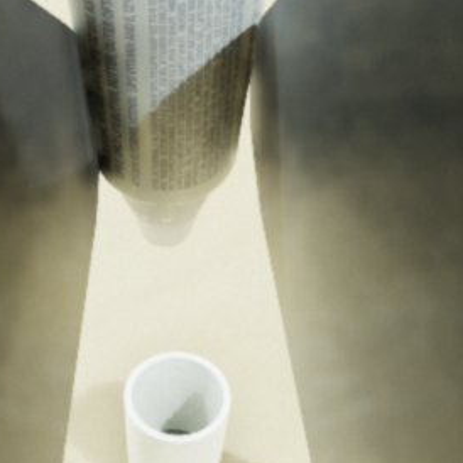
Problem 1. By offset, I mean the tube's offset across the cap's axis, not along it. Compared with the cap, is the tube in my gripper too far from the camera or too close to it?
It's too far from the camera.
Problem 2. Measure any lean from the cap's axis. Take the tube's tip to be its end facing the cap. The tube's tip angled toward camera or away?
away
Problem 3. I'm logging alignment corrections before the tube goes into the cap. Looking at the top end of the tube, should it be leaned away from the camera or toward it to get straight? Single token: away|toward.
away
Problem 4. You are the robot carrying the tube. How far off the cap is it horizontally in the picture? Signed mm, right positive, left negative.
-3.0 mm
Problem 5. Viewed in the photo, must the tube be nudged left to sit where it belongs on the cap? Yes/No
No
